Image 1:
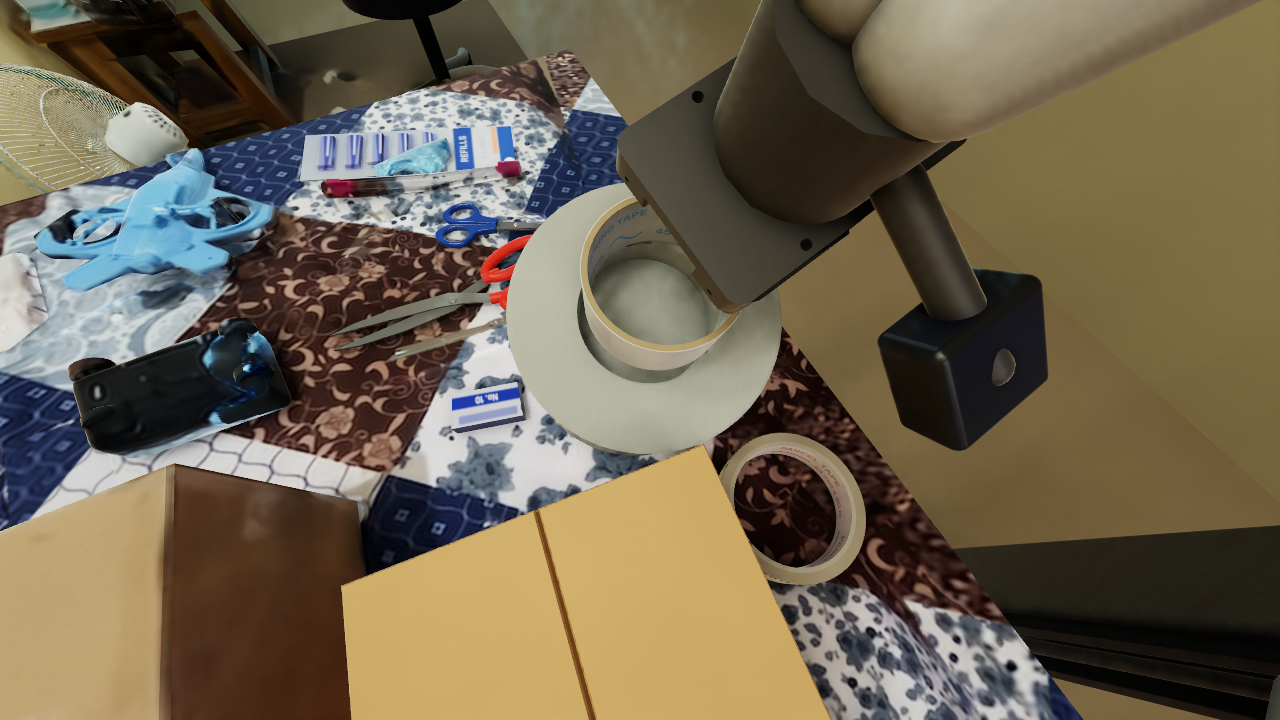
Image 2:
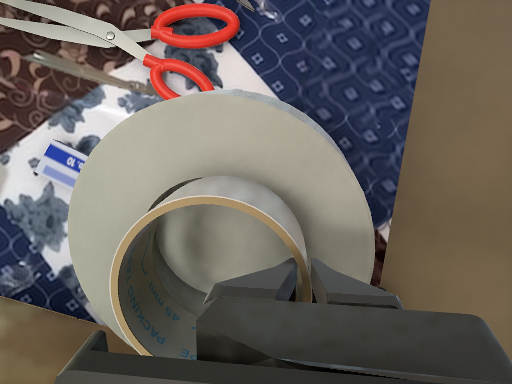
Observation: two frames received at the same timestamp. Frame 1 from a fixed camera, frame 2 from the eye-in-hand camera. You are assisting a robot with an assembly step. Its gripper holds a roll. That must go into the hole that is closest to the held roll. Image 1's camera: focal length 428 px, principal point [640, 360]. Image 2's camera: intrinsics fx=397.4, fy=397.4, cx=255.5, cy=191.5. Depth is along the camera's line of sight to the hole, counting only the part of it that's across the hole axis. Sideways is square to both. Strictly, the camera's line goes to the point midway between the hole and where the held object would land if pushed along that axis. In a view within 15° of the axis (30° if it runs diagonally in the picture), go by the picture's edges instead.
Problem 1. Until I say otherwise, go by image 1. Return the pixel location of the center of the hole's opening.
[648, 312]
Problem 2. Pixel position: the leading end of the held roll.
[655, 300]
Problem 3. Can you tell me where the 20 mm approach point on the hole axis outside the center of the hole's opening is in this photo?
[653, 304]
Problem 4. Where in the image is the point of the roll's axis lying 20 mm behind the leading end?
[660, 287]
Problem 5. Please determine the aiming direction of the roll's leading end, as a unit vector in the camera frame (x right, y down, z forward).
[-0.08, 0.21, 0.97]
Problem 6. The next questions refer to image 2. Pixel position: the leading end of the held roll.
[224, 255]
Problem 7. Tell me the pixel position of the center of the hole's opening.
[215, 253]
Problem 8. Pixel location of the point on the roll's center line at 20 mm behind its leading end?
[218, 270]
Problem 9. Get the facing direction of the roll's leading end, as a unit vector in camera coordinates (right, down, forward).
[0.06, -0.21, 0.98]
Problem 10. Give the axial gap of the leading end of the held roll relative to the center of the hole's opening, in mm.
6.4
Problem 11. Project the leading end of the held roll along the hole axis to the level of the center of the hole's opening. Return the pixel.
[226, 249]
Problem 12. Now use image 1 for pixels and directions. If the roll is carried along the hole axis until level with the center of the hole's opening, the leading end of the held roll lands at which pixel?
[654, 303]
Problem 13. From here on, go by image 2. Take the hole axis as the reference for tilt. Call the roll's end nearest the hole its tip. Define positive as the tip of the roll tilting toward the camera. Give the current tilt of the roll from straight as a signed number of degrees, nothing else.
-5.4
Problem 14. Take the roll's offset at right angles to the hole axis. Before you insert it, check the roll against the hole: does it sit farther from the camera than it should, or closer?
Closer
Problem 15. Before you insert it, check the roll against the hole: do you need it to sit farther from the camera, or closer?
Farther
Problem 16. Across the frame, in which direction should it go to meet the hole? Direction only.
left
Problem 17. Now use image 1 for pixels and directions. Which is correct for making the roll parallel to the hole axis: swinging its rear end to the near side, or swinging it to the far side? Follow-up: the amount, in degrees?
3.9° to the near side
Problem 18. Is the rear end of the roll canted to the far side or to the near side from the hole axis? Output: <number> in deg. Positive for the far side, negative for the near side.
3.9
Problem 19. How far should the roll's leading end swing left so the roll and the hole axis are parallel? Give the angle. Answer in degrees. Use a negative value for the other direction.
3.7
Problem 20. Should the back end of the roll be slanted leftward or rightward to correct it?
It should be slanted rightward.
